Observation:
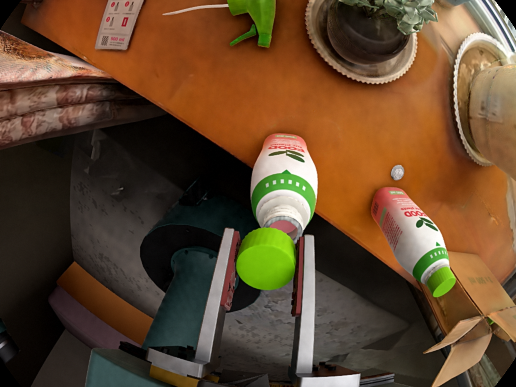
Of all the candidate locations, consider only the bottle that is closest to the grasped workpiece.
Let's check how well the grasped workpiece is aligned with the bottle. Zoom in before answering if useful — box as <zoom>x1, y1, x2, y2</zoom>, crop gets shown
<zoom>190, 190, 310, 310</zoom>
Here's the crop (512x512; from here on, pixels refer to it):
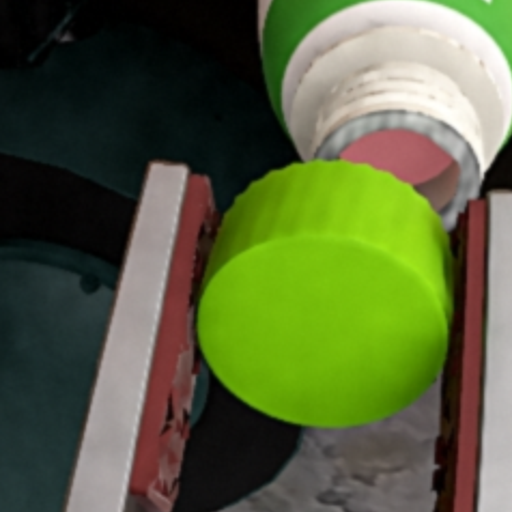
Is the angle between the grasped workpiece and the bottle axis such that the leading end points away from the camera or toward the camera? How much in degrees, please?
Away, 8°
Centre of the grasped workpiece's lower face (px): (333, 263)
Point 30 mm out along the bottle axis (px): (388, 330)
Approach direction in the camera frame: [0.12, -0.44, 0.89]
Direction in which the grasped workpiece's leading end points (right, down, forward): [0.13, -0.32, 0.94]
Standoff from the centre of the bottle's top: 17.2 mm
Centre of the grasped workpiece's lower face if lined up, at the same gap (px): (392, 260)
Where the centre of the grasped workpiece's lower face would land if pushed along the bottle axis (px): (342, 185)
